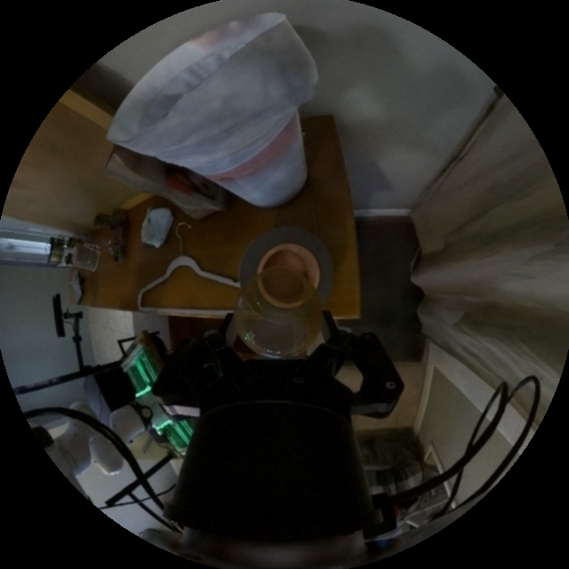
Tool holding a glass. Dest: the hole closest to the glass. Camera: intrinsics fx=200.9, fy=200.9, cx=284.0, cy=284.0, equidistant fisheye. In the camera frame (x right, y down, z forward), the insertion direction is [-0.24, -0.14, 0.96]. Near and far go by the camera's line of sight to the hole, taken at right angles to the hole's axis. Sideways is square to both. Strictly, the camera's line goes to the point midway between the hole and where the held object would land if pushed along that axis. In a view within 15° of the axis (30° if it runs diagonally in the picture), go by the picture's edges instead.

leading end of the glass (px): [279, 291]
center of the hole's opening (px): [289, 276]
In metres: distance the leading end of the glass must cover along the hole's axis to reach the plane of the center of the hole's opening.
Hard to tell from this far: probably 0.0200 to 0.0510 m. A closer look would settle it.
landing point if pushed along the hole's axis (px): [274, 287]
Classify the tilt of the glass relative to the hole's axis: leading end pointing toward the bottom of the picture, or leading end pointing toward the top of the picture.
up
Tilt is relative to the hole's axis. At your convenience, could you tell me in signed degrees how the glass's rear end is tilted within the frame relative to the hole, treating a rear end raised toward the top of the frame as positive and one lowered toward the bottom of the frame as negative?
-14.6°
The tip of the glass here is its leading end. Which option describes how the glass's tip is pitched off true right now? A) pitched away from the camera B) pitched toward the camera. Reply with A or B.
A
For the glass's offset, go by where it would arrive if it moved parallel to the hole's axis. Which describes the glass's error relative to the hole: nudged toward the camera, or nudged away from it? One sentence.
It's nudged toward the camera.
